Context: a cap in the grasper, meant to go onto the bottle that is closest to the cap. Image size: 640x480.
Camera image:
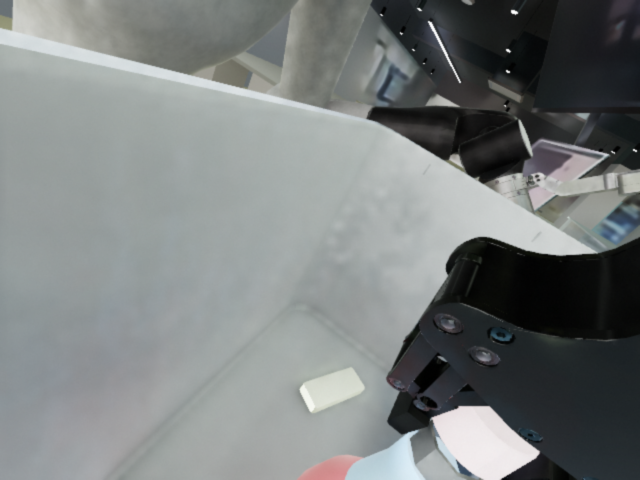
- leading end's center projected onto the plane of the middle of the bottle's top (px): (450, 443)
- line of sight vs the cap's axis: 56.1°
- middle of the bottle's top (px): (458, 445)

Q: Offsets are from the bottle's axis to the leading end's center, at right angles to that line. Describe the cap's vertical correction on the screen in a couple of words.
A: Move it down

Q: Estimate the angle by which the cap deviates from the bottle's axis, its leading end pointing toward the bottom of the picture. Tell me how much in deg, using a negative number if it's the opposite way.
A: -0.3
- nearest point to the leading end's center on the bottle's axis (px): (474, 432)
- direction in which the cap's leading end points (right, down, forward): [-0.45, 0.77, 0.45]

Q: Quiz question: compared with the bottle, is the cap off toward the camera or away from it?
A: Toward it

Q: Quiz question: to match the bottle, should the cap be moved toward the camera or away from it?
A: Away from it

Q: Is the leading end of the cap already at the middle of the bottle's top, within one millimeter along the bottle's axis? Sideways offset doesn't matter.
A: no
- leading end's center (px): (466, 430)
